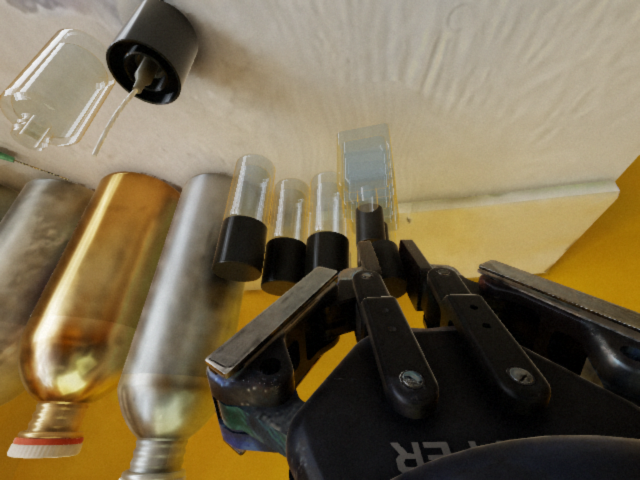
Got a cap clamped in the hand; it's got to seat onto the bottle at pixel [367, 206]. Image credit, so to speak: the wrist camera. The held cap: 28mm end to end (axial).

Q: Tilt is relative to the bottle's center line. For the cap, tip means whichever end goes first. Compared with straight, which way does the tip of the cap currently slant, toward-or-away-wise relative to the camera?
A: Away from the camera
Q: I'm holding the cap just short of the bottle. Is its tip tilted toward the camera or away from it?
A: Away from the camera.
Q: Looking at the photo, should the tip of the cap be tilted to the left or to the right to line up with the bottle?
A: To the right.
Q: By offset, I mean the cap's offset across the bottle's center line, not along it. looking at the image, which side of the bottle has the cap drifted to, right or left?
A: right
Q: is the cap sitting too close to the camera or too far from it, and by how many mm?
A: too far from the camera, 7 mm
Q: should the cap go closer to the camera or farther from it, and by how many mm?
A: closer to the camera, 7 mm
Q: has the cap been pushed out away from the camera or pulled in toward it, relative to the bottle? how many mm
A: pushed out away from the camera, 7 mm
